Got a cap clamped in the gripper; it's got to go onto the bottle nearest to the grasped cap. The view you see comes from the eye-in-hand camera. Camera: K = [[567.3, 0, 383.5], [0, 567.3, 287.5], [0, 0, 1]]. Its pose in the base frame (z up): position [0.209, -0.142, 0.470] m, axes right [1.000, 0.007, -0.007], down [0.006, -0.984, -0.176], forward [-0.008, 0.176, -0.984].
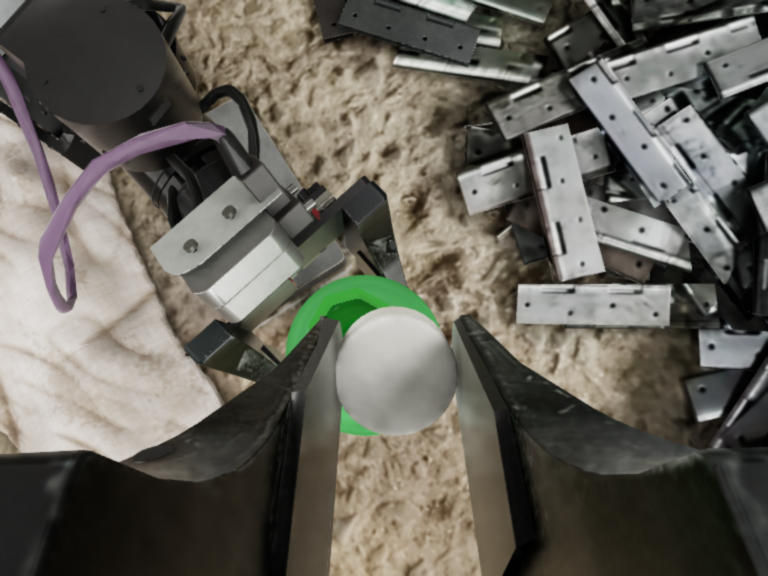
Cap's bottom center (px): (394, 361)
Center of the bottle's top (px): (352, 330)
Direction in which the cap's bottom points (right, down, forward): [-0.01, -0.10, 0.99]
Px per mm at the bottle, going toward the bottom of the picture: 3.6
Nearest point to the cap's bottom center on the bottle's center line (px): (350, 328)
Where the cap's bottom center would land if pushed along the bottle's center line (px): (393, 362)
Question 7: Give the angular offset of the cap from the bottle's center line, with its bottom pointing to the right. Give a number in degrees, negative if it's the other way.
-1
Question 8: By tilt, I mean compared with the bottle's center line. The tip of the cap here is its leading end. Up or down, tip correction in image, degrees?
Down 16°
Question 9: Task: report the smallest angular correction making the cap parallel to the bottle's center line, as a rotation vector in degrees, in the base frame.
[-16, -1, 0]
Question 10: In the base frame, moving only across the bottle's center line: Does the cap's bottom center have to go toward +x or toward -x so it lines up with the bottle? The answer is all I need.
-x
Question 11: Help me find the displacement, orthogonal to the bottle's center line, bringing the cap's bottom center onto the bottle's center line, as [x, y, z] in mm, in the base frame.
[-11.7, 8.8, 0.0]
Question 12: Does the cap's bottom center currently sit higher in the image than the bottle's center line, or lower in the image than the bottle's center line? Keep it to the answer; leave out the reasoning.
Lower
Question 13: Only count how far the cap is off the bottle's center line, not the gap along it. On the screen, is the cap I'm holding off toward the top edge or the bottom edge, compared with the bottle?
bottom
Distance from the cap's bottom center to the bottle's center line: 15 mm
